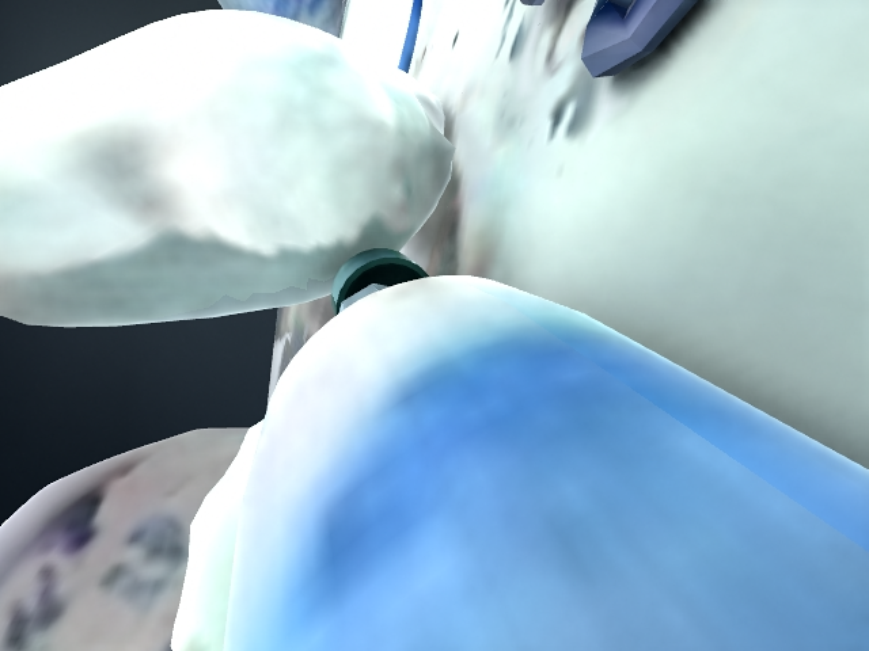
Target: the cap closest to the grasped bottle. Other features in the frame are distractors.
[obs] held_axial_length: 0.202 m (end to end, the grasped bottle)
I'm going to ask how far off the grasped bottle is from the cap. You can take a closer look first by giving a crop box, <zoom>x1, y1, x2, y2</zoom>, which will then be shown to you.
<zoom>190, 170, 670, 650</zoom>
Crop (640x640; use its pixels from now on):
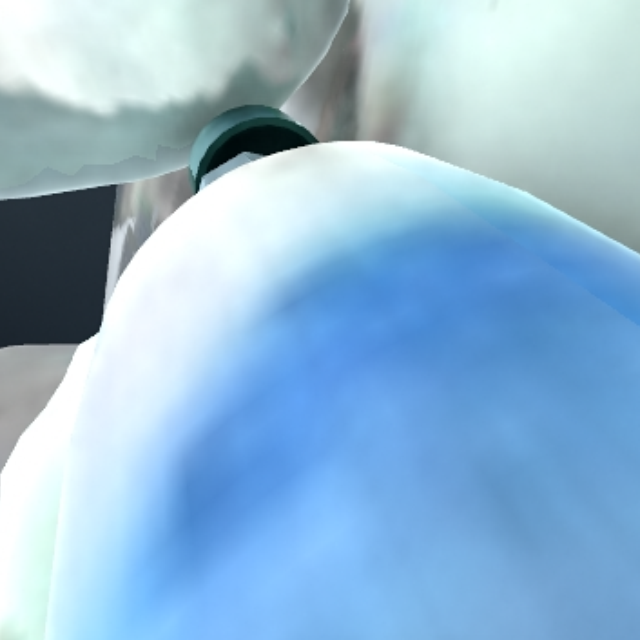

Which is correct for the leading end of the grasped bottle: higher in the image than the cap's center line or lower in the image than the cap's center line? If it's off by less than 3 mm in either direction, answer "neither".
Lower

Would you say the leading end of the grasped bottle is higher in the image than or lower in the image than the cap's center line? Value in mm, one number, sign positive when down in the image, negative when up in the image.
4.2

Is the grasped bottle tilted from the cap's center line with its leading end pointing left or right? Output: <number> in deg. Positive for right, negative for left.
1

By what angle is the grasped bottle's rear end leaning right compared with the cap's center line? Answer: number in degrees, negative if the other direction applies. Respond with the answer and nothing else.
-1

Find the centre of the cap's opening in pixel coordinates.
[265, 184]

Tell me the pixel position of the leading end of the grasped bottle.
[251, 207]

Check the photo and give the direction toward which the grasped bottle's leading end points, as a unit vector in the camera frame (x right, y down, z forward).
[-0.35, -0.40, 0.85]

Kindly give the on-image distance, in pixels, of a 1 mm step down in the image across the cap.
3.7
